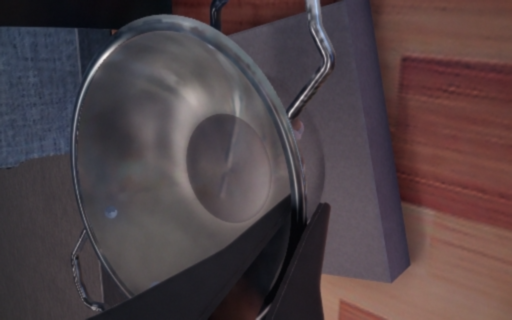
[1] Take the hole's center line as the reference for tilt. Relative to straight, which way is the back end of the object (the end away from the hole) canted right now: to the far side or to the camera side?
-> Camera side
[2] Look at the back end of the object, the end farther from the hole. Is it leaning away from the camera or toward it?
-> Toward it
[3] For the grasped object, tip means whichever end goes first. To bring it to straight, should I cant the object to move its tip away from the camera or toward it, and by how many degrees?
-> Tip toward the camera, 5°
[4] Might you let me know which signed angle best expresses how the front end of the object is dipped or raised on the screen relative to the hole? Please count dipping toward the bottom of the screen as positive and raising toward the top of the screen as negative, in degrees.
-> +3°
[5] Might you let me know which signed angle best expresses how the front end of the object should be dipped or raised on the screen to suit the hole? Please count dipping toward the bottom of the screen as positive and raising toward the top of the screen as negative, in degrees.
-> -3°
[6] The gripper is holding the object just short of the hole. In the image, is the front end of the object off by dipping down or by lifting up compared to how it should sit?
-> down
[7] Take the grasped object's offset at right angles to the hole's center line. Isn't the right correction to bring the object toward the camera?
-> No
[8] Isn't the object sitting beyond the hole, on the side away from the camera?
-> No
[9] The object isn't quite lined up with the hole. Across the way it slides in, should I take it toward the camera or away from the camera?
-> away
